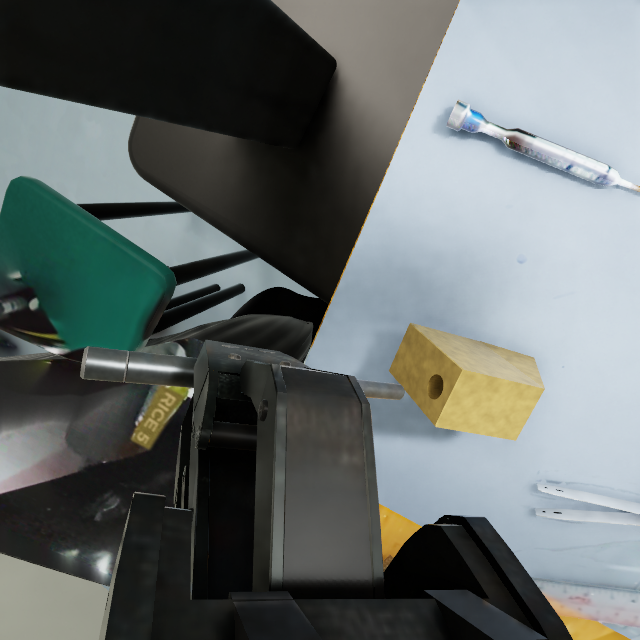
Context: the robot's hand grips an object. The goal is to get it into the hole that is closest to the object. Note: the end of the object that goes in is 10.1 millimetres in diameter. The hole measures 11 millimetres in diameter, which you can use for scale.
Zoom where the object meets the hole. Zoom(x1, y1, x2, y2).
zoom(370, 350, 480, 460)
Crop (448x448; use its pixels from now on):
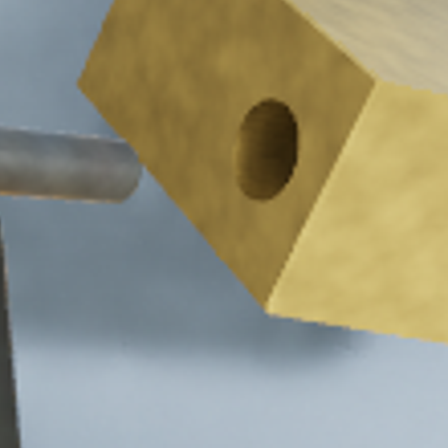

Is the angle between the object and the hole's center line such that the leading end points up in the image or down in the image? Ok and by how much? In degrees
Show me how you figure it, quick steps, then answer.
Leading end at (126, 171)
10 mm back along its center line: (43, 164)
If it were straight, that would be at (42, 155)
The difference has a component of 8.6 px down in the image
At about 10.08 px/mm, that's 8.6 / 10.08 = 0.9 mm
Its back end leans asin(0.9 / 10) = 5° that way, so its leading end points up in the image
Answer: 5 degrees up

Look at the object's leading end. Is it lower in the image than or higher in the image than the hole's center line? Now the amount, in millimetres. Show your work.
Leading end at (126, 171), hole at (265, 150)
Gap along the axis ≈ 17.2 mm
Pushed straight in, it lands at (262, 199)
Its miss has a component of 48.8 px down in the image
Scale that way ≈ 9.51 px/mm
Offset = 48.8 / 9.51 = 5.1 mm
Answer: 5.1 mm lower

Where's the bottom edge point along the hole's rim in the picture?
(256, 201)

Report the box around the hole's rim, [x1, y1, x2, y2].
[233, 99, 299, 201]

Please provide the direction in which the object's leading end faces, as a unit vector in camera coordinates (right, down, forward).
[0.90, 0.14, 0.41]

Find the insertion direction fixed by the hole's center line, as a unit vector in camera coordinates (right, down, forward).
[0.90, 0.23, 0.37]

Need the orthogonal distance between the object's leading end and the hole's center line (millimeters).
5.2
